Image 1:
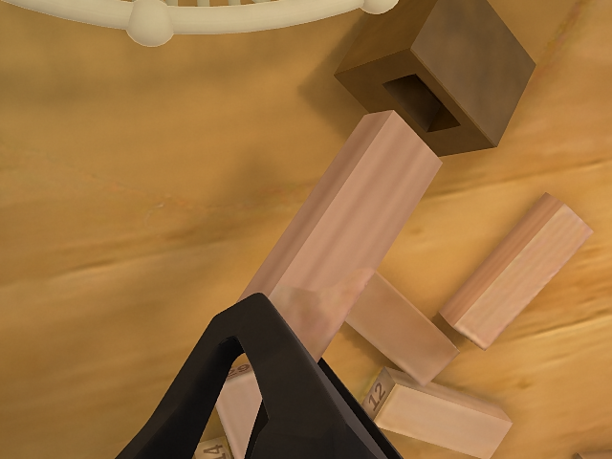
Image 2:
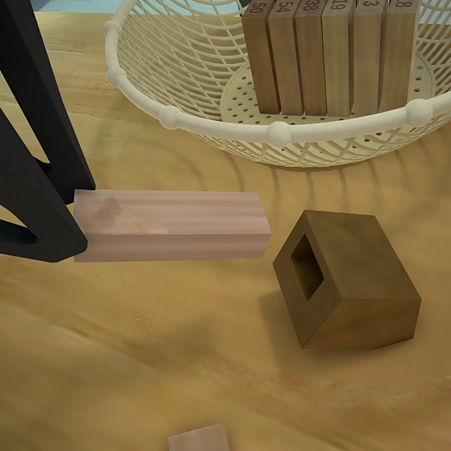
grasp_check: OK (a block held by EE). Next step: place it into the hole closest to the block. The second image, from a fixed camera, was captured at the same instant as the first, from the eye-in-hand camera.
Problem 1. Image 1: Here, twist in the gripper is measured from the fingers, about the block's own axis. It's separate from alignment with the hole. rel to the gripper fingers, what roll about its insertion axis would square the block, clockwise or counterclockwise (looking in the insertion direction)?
clockwise
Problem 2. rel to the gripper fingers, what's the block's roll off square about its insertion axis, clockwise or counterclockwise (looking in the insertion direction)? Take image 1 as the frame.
counterclockwise
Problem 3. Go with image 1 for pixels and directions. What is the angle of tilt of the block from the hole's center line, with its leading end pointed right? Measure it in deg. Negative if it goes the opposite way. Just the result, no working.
4.4
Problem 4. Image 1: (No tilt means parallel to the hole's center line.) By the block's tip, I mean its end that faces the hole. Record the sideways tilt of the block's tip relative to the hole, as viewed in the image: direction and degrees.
Right, 4.4°
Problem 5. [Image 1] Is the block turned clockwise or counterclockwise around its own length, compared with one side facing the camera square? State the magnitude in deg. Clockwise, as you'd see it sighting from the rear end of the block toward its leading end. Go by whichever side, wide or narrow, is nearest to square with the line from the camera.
clockwise, 28.7°
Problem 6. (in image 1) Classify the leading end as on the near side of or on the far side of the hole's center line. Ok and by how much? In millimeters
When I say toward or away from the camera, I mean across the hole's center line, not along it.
near side, 15.9 mm
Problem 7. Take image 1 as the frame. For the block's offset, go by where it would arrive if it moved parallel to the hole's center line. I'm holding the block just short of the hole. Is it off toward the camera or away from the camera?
It's off toward the camera.
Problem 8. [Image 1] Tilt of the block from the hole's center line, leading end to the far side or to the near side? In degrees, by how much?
near side, 5.0°
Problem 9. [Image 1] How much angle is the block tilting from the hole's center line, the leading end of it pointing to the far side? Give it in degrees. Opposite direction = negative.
-5.0
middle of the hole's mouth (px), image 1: [421, 104]
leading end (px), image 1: [403, 138]
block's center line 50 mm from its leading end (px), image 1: [305, 288]
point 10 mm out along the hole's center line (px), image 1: [407, 129]
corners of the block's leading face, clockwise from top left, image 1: [364, 114], [394, 108], [443, 162], [412, 164]
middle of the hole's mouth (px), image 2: [306, 267]
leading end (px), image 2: [260, 225]
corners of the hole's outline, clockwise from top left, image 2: [305, 232], [324, 279], [307, 302], [290, 256]
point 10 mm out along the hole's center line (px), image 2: [283, 266]
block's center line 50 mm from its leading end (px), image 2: [123, 225]
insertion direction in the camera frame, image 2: [0.93, 0.06, 0.36]
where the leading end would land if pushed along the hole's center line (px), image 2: [314, 228]
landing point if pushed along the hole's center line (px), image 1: [437, 76]
